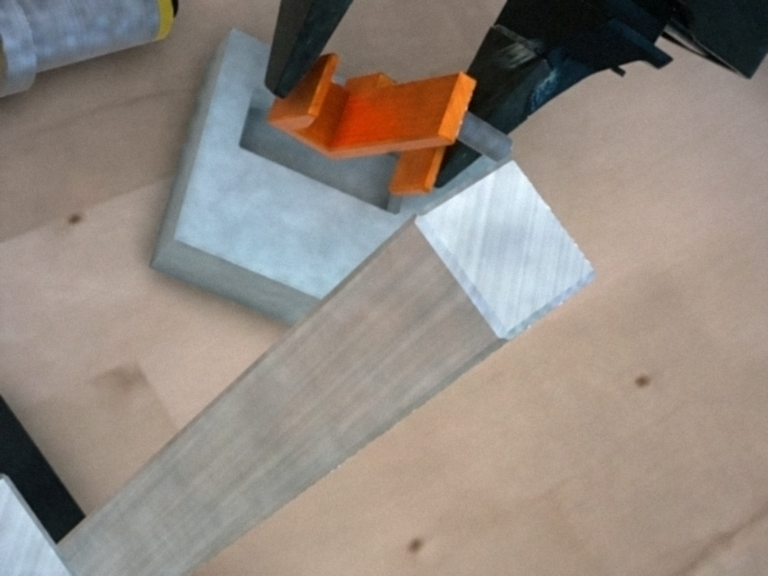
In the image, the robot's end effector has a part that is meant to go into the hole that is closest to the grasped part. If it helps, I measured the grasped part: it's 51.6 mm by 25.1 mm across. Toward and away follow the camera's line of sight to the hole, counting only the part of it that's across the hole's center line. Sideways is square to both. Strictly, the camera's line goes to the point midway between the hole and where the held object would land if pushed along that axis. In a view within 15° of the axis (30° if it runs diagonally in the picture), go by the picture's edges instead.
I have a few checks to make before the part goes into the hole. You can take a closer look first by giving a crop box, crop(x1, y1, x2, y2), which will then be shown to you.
crop(130, 0, 530, 400)
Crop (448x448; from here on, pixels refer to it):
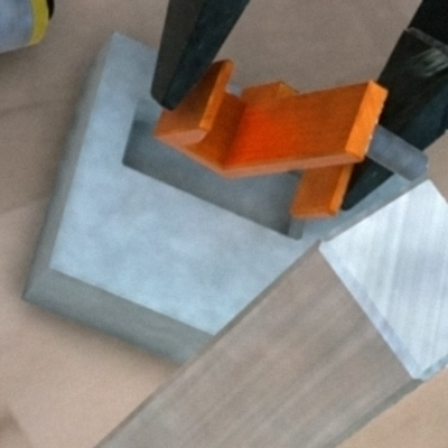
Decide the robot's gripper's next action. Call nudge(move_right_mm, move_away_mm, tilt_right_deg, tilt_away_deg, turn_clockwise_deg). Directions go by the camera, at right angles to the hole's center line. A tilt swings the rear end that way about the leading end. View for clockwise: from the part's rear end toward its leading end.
nudge(0.2, -0.5, -20, 12, 1)
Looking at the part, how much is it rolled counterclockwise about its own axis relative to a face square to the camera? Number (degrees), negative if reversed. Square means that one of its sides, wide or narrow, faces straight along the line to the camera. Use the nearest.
-34
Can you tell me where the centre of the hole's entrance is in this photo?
x=222, y=162
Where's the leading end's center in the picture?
x=243, y=138
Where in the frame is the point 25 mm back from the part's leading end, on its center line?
x=295, y=129
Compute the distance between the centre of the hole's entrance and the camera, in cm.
53.8 cm
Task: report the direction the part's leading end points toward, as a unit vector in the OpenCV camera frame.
[-0.56, 0.01, 0.83]
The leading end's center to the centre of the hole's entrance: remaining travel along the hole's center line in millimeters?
13.0 mm
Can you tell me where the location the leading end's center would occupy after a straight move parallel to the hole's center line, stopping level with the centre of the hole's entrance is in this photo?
x=222, y=160
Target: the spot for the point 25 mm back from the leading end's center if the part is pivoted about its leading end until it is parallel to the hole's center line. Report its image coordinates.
x=285, y=92
